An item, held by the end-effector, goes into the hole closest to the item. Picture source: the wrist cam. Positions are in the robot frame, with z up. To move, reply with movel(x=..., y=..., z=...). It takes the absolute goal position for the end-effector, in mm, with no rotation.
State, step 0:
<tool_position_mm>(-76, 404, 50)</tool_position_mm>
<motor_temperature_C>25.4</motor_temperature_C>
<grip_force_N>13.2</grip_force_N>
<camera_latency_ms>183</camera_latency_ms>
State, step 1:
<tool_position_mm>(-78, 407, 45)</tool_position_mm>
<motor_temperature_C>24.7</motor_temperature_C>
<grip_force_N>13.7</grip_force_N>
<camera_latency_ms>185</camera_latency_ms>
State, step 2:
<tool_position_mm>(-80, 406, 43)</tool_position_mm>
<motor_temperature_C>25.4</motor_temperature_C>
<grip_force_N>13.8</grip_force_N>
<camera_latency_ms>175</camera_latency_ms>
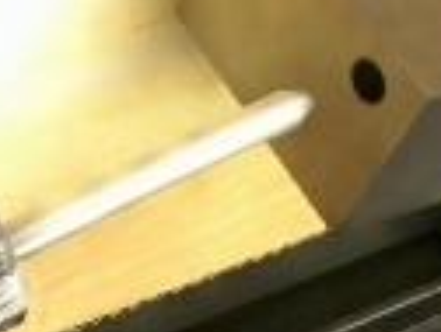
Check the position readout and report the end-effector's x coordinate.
-80 mm
